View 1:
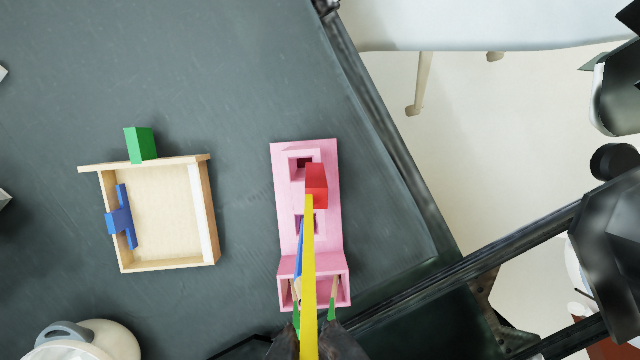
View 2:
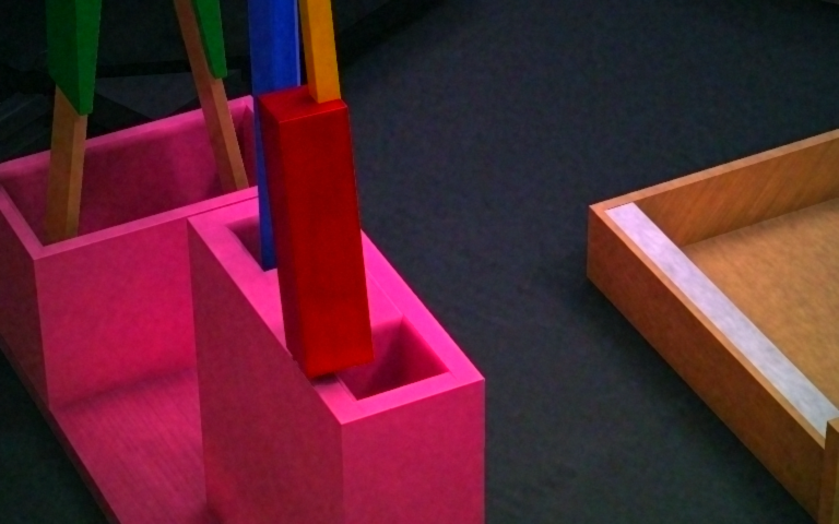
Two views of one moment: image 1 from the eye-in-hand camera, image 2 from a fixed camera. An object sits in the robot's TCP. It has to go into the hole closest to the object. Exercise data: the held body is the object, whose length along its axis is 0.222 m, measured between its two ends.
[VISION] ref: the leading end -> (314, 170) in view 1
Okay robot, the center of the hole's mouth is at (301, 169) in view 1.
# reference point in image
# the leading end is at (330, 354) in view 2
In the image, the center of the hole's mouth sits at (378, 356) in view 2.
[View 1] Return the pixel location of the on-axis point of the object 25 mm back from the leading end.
(315, 180)
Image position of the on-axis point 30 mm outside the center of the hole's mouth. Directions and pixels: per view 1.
(300, 174)
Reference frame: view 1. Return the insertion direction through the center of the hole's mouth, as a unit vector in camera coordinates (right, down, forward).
[-0.03, -0.17, 0.98]
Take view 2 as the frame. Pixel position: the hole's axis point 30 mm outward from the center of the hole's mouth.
(376, 244)
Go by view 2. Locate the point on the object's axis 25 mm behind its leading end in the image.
(318, 251)
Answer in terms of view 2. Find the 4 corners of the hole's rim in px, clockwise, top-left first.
(311, 343), (402, 315), (447, 370), (354, 400)
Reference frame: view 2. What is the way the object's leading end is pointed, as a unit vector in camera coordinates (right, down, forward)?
[0.08, 0.88, 0.47]
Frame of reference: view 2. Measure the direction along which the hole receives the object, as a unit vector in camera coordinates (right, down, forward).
[0.01, 0.81, 0.59]
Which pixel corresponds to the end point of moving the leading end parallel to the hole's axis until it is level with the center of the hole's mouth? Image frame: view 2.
(330, 366)
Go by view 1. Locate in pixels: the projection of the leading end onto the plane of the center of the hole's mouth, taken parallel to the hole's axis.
(314, 170)
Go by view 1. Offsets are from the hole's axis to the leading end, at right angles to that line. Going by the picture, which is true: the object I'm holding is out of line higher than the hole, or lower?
lower
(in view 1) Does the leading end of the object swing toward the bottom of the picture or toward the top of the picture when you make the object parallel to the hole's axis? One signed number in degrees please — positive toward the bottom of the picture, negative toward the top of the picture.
+9
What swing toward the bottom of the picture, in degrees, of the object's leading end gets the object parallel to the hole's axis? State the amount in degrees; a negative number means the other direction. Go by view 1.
+9
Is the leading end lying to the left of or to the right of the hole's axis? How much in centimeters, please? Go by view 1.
1.1 cm right
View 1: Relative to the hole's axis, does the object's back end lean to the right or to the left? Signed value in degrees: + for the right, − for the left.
+1
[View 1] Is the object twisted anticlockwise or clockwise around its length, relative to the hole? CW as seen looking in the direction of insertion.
clockwise
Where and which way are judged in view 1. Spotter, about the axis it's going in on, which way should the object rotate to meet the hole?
Counterclockwise
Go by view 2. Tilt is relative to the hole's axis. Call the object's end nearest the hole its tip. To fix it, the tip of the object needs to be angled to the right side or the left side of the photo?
It needs to be angled to the left side.
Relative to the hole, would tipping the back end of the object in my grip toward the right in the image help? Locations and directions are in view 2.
Yes
